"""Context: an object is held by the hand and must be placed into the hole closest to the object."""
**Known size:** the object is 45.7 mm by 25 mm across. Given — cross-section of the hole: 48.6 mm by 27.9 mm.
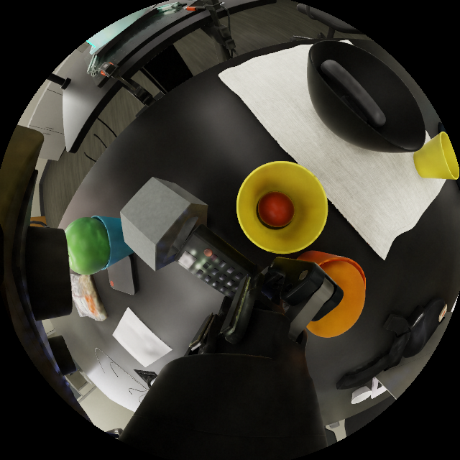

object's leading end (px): [186, 241]
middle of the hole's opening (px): [182, 237]
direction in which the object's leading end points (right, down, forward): [-0.78, -0.62, -0.12]
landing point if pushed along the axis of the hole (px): [183, 239]

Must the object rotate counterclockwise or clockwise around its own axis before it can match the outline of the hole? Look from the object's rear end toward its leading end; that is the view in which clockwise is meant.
clockwise

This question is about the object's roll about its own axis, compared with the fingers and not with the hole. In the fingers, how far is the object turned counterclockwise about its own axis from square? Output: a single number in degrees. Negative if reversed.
13

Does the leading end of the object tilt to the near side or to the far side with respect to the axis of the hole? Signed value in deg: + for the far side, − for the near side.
-14

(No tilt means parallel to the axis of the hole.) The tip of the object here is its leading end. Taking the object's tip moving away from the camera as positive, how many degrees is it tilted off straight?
-14°

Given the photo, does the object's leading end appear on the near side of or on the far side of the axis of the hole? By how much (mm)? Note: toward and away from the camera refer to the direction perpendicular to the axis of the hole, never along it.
Hard to tell from this view: probably between 1.0 mm to the near side and 12.0 mm to the far side. A closer look or another angle would help.
